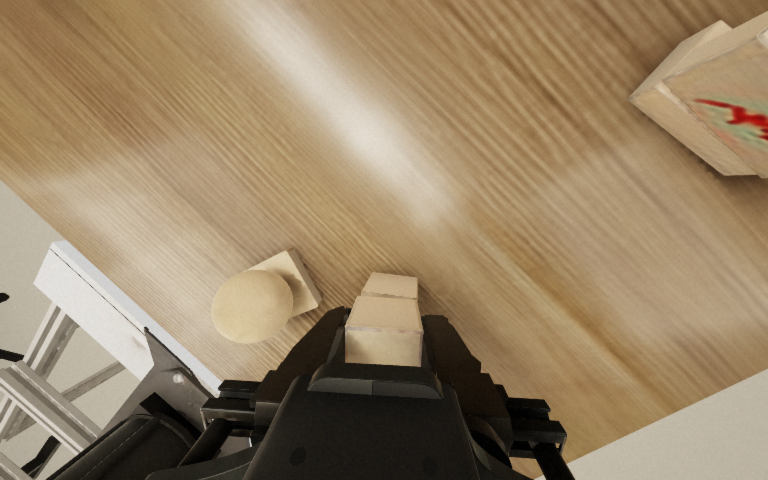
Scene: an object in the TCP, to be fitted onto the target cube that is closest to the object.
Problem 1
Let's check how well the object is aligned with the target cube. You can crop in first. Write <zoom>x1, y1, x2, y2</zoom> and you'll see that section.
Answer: <zoom>330, 280, 450, 400</zoom>
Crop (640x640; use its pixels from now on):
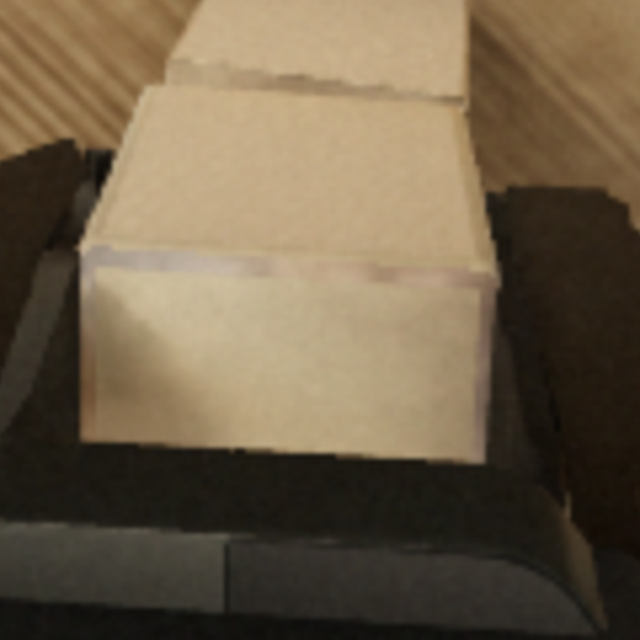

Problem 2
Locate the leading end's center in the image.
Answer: (298,242)

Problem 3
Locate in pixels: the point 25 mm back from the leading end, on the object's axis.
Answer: (285,413)

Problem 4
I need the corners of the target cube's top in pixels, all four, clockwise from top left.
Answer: (164,57), (469,97), (441,355), (152,309)

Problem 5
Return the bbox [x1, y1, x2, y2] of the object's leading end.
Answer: [132, 80, 473, 397]

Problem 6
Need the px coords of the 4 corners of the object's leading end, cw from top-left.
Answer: (144,80), (473,104), (448,397), (132,371)

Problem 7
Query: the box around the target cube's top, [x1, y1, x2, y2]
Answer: [152, 57, 469, 355]

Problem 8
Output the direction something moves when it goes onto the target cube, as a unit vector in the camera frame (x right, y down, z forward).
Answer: [0.15, -0.21, 0.97]

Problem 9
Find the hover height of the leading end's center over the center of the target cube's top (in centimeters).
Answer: 0.5 cm

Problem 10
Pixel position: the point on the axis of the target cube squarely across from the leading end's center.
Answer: (296,237)

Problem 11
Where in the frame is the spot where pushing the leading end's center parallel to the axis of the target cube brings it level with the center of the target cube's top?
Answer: (306,211)

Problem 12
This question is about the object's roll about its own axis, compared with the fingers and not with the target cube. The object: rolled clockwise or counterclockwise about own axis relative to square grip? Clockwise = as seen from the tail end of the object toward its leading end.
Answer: Clockwise

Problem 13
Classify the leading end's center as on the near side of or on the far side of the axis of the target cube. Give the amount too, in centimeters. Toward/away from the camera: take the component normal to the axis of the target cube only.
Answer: 0.0 cm

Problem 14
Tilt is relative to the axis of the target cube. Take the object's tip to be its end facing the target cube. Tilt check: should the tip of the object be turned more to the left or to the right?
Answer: right

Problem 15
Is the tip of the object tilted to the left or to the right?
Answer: The tip is tilted to the left.

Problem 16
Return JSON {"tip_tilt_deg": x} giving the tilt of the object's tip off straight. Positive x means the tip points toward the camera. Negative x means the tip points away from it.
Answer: {"tip_tilt_deg": -5}

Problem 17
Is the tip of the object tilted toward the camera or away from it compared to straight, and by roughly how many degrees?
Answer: Away from the camera, 5°

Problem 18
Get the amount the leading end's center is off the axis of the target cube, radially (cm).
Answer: 0.0 cm
